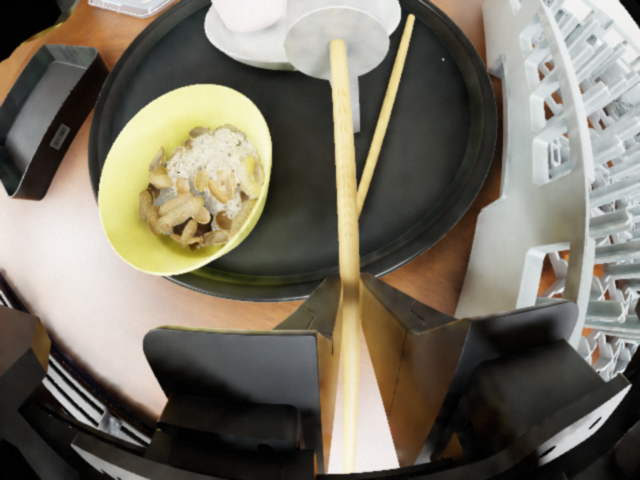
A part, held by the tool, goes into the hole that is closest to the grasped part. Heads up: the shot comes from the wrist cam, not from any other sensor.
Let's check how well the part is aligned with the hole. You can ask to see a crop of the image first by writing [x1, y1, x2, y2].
[280, 0, 380, 100]
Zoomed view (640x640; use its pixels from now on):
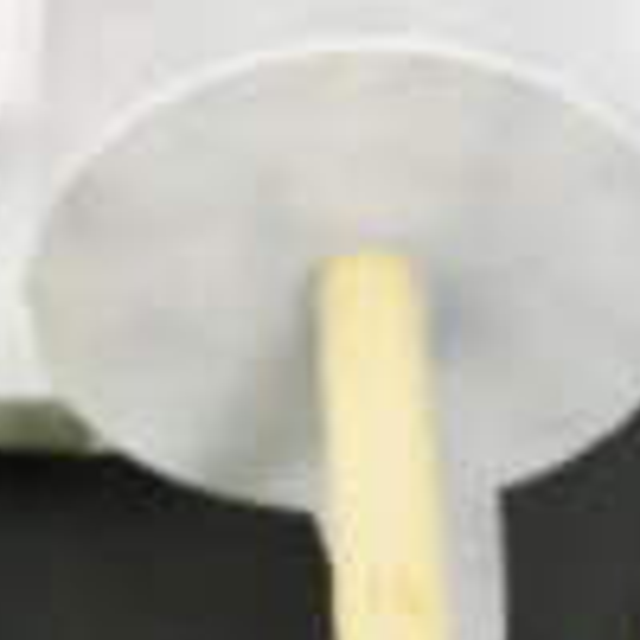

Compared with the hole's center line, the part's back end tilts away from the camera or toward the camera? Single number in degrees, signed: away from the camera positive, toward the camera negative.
10

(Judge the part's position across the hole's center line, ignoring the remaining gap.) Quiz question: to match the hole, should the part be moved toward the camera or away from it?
Away from it
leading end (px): [365, 273]
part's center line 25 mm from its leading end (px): [388, 559]
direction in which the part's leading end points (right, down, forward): [-0.04, -1.00, -0.04]

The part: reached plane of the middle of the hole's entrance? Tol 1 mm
yes
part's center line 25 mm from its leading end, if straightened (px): [391, 521]
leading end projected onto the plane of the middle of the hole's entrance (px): [365, 268]
